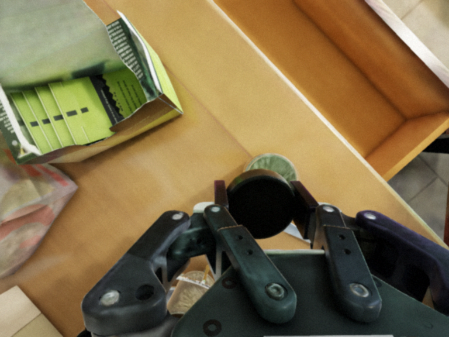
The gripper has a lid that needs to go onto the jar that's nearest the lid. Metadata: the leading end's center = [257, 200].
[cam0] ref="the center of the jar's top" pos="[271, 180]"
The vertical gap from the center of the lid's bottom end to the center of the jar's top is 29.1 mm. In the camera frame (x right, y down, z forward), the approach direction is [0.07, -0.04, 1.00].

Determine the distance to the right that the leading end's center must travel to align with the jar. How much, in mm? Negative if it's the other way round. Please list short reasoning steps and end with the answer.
Leading end at [257, 200], jar at [271, 180]
Gap along the axis ≈ 29.1 mm
Pushed straight on, it lands at [255, 194]
Its miss has a component of 16.0 px to the left
Scale that way ≈ 1.3 px/mm
Offset = 16.0 / 1.3 = 12.3 mm
Answer: 12.3

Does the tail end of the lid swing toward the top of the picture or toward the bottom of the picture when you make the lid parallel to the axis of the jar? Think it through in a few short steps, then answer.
Leading end at [257, 200]
10 mm back along its center line: [260, 207]
If it were straight, that would be at [258, 202]
The difference has a component of 5.1 px toward the bottom of the picture
At about 1.59 px/mm, that's 5.1 / 1.59 = 3.2 mm
Its tail end leans asin(3.2 / 10) = 19° that way, so its leading end points toward the top of the picture
Answer: Up

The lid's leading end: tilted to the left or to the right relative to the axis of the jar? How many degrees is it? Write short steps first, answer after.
Leading end at [257, 200]
10 mm back along its center line: [260, 207]
If it were straight, that would be at [258, 202]
The difference has a component of 1.6 px to the right
At about 1.61 px/mm, that's 1.6 / 1.61 = 1.0 mm
Its tail end leans asin(1.0 / 10) = 6° that way, so its leading end points to the left
Answer: Left, 6 degrees

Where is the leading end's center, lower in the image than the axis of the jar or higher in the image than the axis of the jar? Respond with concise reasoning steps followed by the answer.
Leading end at [257, 200], jar at [271, 180]
Gap along the axis ≈ 29.1 mm
Pushed straight on, it lands at [255, 194]
Its miss has a component of 13.7 px toward the bottom of the picture
Scale that way ≈ 1.28 px/mm
Offset = 13.7 / 1.28 = 10.7 mm
Answer: Lower

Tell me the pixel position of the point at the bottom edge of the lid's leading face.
[255, 229]

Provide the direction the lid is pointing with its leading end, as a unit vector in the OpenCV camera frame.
[-0.04, -0.36, 0.93]

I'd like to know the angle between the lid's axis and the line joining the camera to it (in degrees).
30 degrees
